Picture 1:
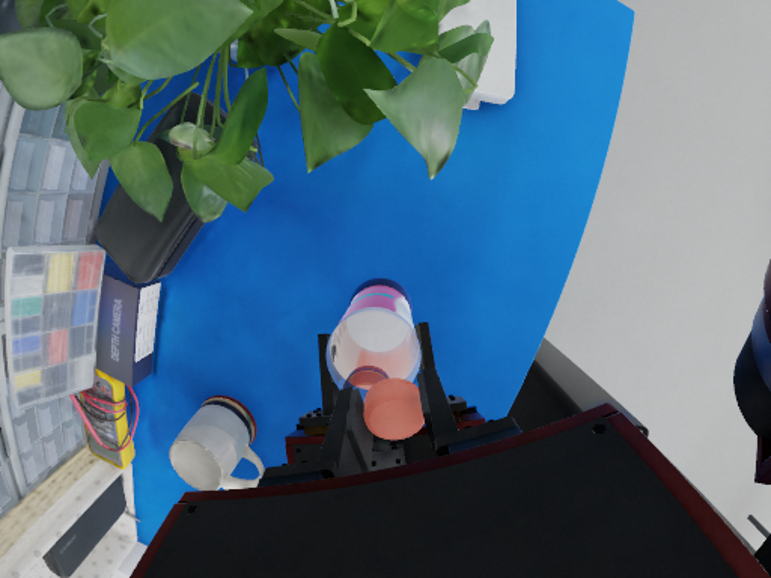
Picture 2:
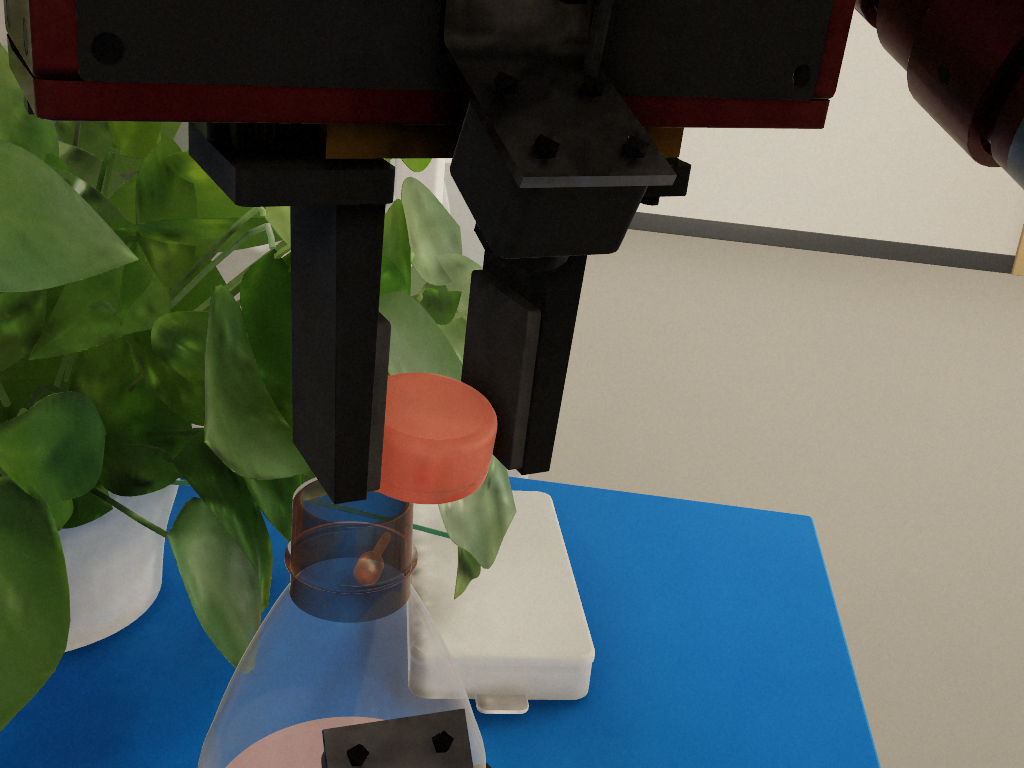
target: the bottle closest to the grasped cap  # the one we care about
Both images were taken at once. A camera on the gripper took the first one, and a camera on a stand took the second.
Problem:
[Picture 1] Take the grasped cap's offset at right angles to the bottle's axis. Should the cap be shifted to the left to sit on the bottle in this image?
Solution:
Yes
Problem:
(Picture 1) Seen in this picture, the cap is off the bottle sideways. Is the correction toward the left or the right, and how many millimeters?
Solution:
Toward the left, 14.1 mm
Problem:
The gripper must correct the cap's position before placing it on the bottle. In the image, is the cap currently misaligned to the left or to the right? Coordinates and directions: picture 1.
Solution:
To the right
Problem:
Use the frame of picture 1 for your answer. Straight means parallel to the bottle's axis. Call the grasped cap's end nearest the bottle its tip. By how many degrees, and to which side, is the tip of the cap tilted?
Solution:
3° to the left
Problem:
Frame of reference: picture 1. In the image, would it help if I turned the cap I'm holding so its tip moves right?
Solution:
Yes
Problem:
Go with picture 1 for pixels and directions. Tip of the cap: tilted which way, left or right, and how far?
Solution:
3° to the left
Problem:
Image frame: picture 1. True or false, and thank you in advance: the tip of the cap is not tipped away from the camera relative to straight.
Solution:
True
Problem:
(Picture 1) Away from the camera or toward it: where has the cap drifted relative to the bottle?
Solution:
Toward it
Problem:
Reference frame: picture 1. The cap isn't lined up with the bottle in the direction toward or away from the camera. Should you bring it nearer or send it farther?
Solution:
Farther
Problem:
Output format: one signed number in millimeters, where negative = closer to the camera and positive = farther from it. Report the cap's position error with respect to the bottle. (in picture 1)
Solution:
-6.1
